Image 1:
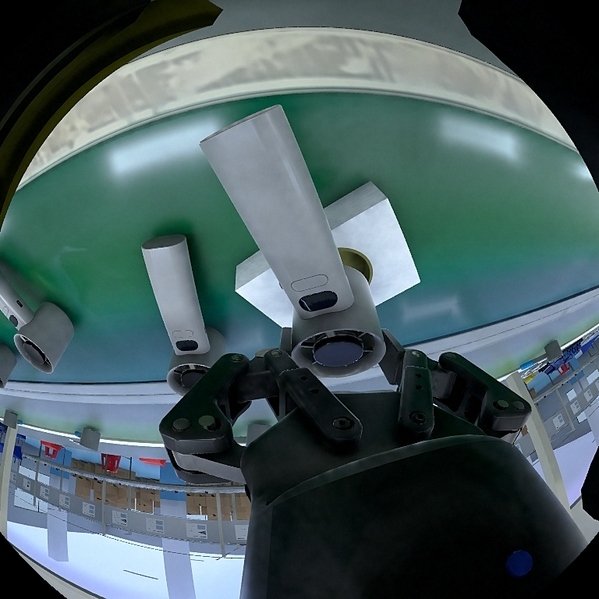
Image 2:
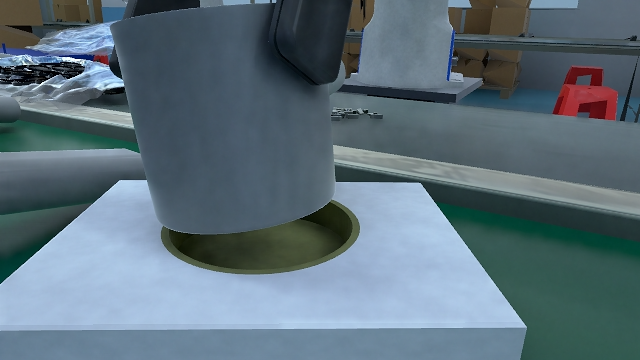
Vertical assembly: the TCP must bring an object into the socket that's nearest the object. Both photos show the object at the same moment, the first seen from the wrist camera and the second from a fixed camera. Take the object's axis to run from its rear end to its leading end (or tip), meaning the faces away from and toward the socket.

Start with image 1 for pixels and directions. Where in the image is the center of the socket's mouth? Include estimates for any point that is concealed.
(333, 281)
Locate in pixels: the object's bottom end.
(331, 292)
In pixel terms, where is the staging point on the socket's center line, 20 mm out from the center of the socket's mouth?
(340, 301)
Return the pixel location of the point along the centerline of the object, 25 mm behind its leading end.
(334, 319)
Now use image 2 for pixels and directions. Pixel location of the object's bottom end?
(248, 200)
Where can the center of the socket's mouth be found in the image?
(263, 222)
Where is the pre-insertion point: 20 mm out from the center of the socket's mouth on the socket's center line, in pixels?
(261, 163)
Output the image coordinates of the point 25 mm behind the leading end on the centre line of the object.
(236, 120)
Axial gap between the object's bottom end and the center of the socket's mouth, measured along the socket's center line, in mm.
8.1 mm
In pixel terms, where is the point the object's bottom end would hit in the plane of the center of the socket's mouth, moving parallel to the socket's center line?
(249, 223)
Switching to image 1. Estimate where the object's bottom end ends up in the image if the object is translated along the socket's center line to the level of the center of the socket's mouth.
(329, 285)
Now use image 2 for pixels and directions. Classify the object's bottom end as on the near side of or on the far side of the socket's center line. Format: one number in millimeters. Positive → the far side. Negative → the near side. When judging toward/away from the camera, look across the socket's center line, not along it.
-0.4
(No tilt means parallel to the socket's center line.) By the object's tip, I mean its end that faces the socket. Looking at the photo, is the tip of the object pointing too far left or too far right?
It's pointing too far right.
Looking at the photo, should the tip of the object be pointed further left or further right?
It should be pointed further left.
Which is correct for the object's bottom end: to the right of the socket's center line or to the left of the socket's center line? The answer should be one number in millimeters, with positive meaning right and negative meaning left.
-4.3
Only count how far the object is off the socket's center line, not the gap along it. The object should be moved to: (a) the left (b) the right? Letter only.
b
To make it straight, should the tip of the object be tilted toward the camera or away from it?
The tip should be tilted 5° away from the camera.
